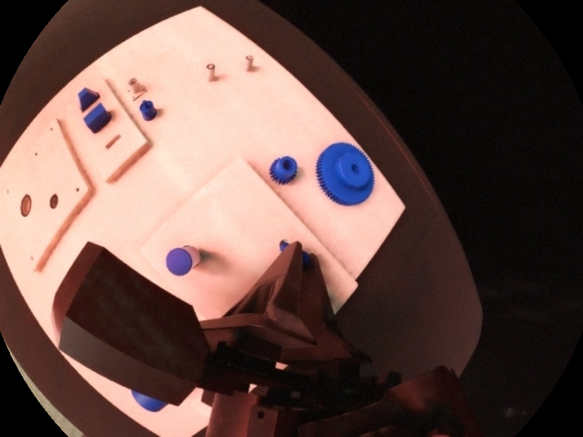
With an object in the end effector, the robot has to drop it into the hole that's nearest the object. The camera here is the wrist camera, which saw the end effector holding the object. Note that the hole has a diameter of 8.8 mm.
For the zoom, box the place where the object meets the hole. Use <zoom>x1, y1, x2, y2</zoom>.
<zoom>220, 210, 320, 310</zoom>
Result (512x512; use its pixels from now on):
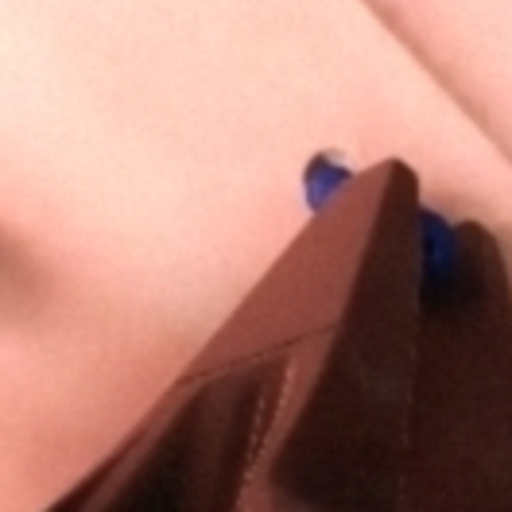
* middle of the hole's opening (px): (333, 178)
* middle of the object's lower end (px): (330, 189)
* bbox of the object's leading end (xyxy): [304, 163, 355, 215]
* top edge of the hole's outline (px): (335, 149)
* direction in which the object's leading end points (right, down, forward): [-0.40, -0.19, 0.90]
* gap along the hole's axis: 1.8 mm
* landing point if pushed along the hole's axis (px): (326, 189)
